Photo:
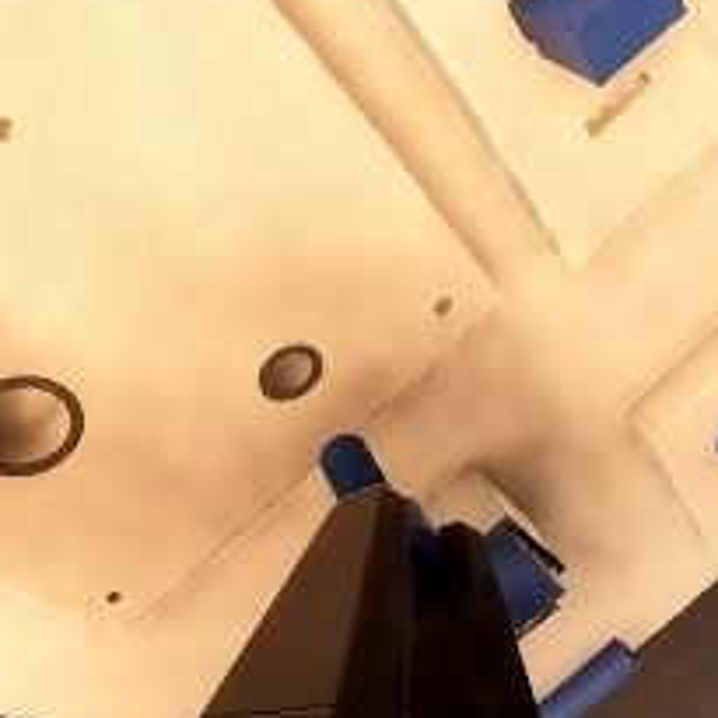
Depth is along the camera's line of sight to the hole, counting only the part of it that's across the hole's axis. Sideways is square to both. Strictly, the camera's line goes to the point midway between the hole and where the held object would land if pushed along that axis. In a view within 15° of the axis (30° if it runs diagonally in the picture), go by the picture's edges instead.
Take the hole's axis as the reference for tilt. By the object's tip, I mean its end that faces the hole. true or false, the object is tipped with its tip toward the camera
false
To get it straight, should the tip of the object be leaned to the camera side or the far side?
Lean it 10° to the camera side.
